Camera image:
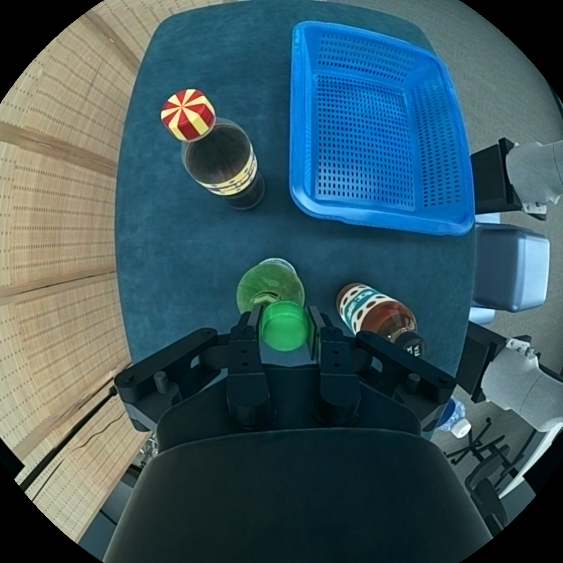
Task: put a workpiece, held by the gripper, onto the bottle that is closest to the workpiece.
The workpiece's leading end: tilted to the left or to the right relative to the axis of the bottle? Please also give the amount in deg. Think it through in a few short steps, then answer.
Leading end at [284, 319]
10 mm back along its center line: [284, 327]
If it were straight, that would be at [284, 323]
The difference has a component of 0.6 px to the right
At about 1.53 px/mm, that's 0.6 / 1.53 = 0.4 mm
Its back end leans asin(0.4 / 10) = 2° that way, so its leading end points to the left
Answer: 2° left

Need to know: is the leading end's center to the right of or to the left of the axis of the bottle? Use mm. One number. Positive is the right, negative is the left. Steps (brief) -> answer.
Leading end at [284, 319], bottle at [265, 316]
Gap along the axis ≈ 4.9 mm
Pushed straight on, it lands at [284, 316]
Its miss has a component of 19.5 px to the right
Scale that way ≈ 1.4 px/mm
Offset = 19.5 / 1.4 = 13.9 mm
Answer: 13.9

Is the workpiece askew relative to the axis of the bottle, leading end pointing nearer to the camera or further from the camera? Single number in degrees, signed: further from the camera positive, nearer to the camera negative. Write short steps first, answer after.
If it were straight, the workpiece would be seen about 18° from end-on
It's seen about 32° from end-on
Its back end leans 32 - 18 = 14° further from the camera, so its leading end points nearer to the camera
Answer: -14

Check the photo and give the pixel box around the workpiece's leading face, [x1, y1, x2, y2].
[262, 299, 306, 336]

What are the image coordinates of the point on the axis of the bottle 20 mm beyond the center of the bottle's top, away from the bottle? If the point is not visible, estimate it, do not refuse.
[262, 326]

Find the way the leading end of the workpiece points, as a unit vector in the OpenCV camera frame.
[0.00, -0.38, 0.93]

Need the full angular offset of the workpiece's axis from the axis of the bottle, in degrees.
13
